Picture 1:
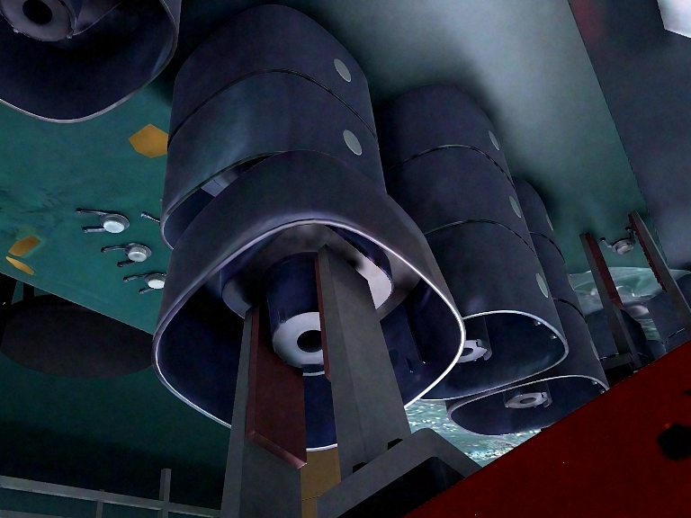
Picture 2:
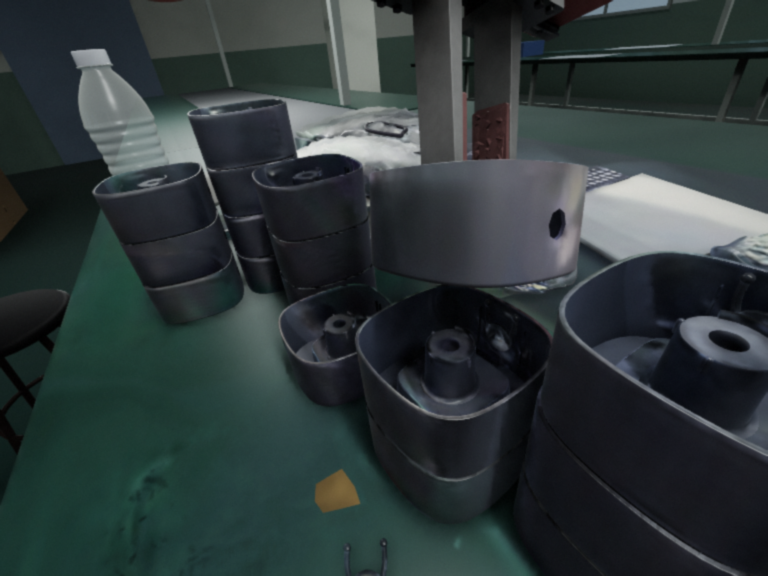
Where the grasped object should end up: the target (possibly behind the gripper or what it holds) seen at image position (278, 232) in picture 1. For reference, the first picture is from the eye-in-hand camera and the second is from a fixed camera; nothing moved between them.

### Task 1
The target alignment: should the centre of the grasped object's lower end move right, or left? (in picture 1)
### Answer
Left

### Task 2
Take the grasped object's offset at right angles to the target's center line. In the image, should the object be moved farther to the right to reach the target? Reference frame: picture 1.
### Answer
No

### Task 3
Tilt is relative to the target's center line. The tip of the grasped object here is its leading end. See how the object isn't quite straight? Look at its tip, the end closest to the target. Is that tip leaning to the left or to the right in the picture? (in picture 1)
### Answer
Left

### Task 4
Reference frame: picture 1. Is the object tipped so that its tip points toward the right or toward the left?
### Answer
Its tip points toward the left.

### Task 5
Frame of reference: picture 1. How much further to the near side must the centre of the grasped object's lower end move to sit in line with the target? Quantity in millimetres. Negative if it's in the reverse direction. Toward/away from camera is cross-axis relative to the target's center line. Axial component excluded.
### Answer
-17.2

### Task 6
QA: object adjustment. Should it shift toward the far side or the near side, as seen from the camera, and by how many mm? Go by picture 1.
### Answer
Far side, 17.2 mm

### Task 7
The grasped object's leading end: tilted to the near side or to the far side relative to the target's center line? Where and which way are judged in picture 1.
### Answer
Far side

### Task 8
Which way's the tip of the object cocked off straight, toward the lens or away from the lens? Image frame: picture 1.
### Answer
Away
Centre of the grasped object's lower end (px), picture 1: (303, 267)
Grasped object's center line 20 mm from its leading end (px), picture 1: (307, 303)
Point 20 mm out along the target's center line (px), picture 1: (280, 275)
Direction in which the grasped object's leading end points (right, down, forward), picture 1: [-0.13, -0.58, 0.81]
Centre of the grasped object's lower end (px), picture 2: (468, 266)
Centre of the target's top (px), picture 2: (450, 336)
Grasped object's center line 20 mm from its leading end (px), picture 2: (470, 223)
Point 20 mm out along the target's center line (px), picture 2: (451, 302)
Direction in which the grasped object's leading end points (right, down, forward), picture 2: [0.01, 0.97, 0.23]
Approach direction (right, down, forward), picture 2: [0.09, 0.83, 0.55]
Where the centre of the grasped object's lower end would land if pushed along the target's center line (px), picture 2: (466, 314)
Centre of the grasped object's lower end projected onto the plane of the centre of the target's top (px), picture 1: (299, 205)

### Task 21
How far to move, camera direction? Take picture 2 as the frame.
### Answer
17.8 mm toward the camera.

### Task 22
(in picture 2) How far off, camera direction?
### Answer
17.8 mm too far from the camera.

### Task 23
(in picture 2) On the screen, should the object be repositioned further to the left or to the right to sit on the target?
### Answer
It should be repositioned further to the left.

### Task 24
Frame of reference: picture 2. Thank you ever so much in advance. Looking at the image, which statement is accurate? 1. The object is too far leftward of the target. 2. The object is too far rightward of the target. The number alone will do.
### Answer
2
